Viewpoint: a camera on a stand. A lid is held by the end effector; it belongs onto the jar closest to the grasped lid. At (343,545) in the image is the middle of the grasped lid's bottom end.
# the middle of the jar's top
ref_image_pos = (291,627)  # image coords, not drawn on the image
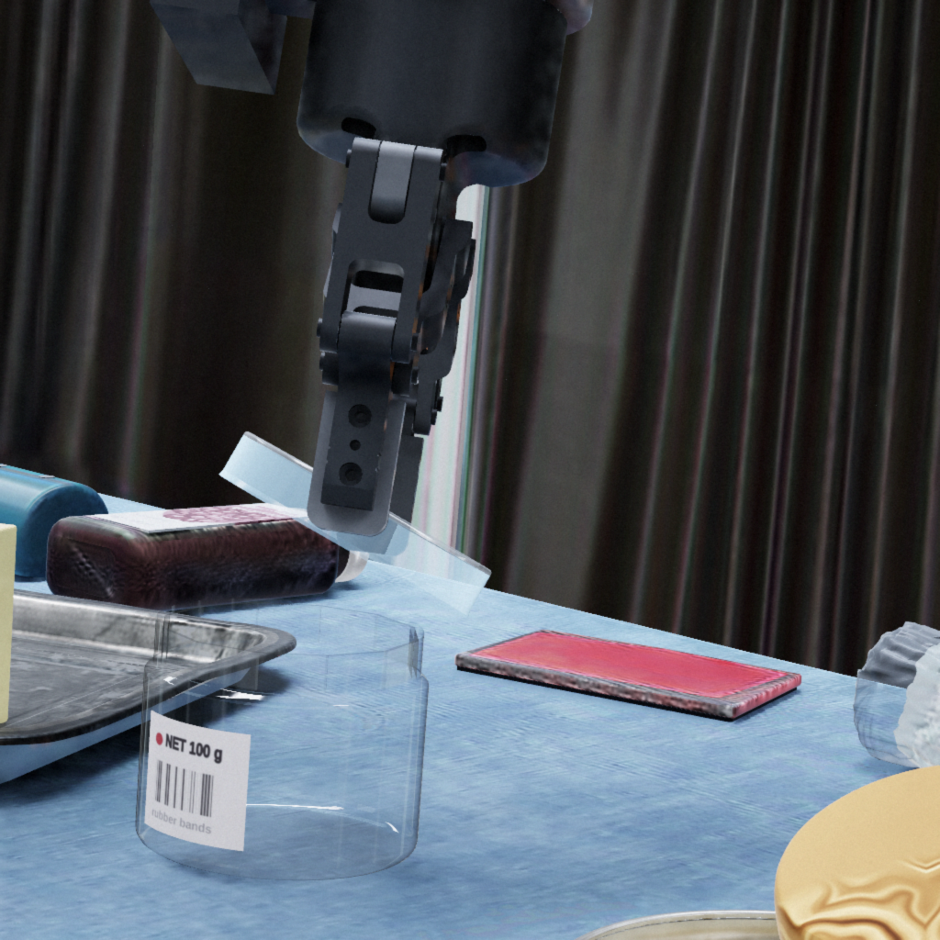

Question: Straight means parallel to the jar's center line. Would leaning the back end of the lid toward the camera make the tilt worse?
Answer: No

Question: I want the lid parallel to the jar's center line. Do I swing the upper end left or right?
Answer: Left

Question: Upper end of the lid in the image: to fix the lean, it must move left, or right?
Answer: left

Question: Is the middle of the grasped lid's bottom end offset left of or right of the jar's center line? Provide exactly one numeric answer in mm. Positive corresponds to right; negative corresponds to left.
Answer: +13.8

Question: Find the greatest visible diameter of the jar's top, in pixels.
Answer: 257

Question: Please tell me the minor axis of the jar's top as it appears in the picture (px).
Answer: 49

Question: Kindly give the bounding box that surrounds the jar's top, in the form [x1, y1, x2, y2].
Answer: [162, 602, 418, 654]

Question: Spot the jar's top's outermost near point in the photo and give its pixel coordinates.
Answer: (288,653)

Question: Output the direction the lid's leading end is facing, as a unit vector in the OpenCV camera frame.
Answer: [-0.50, 0.87, -0.04]

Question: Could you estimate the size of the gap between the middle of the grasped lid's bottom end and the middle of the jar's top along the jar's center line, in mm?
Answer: 25.3

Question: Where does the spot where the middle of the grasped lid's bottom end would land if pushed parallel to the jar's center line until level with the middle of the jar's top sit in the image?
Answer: (338,630)

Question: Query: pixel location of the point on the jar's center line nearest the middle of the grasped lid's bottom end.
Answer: (296,542)
